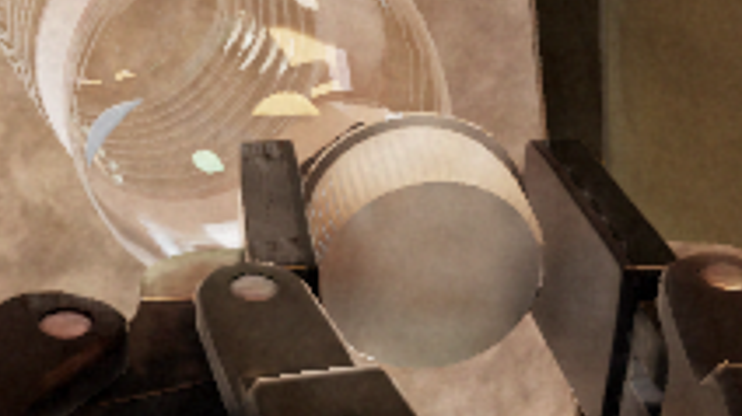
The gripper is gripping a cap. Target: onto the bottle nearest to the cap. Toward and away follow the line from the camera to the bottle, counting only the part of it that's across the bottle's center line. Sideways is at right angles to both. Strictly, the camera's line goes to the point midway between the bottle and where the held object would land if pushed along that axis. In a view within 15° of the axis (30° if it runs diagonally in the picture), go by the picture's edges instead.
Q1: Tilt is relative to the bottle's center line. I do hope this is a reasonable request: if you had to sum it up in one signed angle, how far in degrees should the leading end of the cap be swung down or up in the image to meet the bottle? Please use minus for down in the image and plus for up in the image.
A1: -16°
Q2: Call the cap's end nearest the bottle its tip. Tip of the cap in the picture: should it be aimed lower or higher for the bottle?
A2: lower
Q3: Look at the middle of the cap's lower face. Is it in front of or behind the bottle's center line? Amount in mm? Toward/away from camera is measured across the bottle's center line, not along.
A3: 1.7 mm behind
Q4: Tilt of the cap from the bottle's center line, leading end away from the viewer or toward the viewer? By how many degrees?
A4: 5° away
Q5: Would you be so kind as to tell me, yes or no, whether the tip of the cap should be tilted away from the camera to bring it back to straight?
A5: No
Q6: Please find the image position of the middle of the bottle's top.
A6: (369,206)
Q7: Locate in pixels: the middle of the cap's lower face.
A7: (409,217)
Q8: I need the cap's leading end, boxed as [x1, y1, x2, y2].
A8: [293, 111, 525, 315]
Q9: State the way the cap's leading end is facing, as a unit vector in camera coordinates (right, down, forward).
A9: [0.00, -0.48, 0.88]
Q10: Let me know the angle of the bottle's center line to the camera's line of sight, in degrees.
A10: 30
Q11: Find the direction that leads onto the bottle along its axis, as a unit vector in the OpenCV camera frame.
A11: [-0.25, -0.33, 0.91]
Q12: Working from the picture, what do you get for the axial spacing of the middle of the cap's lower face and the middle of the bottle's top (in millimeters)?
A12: 7.0
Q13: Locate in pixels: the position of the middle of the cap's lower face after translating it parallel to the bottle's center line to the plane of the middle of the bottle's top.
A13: (387,201)
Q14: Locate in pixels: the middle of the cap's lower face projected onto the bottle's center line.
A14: (390,223)
